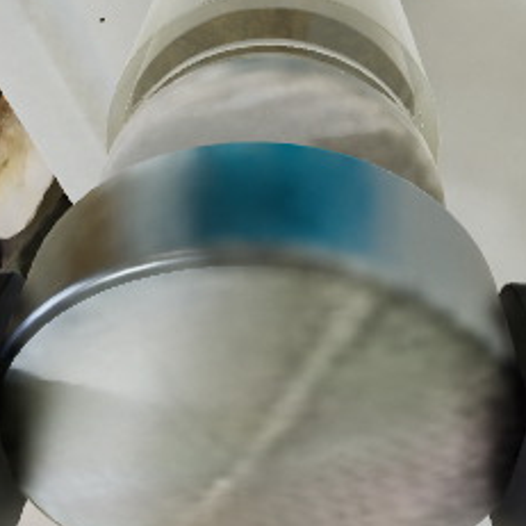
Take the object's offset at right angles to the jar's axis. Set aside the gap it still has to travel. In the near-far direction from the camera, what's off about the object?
It's too far from the camera.

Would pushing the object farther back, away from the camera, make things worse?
Yes

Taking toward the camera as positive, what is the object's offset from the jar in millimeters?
-2 mm

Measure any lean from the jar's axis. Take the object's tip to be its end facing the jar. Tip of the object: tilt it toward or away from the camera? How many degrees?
Away, 3.8°
